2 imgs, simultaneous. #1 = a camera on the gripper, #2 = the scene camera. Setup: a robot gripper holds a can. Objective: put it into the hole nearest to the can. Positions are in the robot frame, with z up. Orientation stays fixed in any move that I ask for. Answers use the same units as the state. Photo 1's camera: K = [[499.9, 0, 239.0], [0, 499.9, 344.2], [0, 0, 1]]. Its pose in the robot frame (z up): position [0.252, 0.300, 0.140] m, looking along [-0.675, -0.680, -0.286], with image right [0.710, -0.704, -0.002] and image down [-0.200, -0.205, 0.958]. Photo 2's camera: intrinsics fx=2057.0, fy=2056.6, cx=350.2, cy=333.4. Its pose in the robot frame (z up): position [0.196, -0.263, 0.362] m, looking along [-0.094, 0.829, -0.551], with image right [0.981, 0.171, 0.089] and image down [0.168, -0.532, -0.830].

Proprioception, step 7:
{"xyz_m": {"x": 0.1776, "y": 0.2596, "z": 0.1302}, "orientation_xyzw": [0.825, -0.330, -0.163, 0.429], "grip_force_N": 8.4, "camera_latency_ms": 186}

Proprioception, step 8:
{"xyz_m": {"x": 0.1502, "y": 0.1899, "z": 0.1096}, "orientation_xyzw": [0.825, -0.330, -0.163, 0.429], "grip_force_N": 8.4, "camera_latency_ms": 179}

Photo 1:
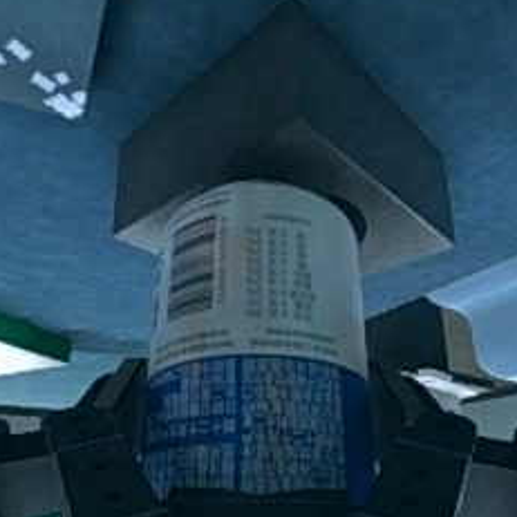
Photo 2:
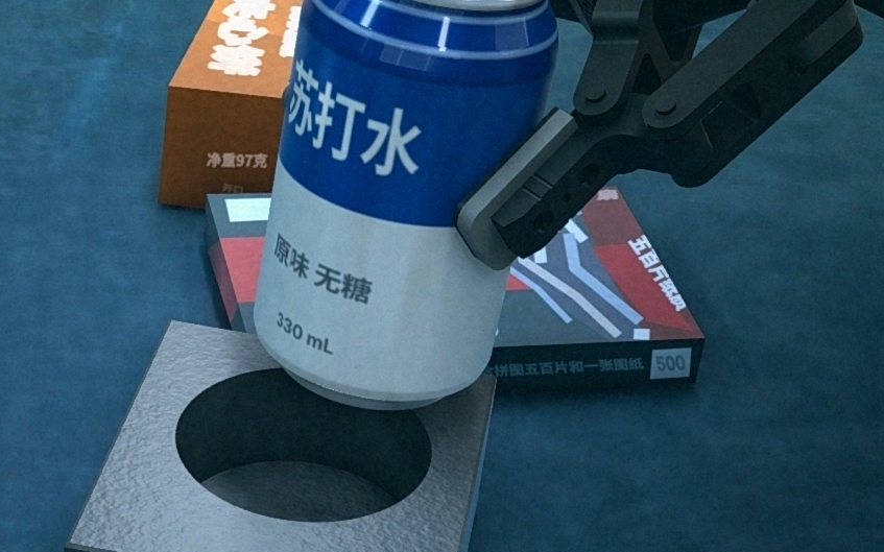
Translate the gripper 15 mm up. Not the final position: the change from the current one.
{"x": 0.0000, "y": 0.0000, "z": 0.0150}

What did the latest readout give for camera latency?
179 ms
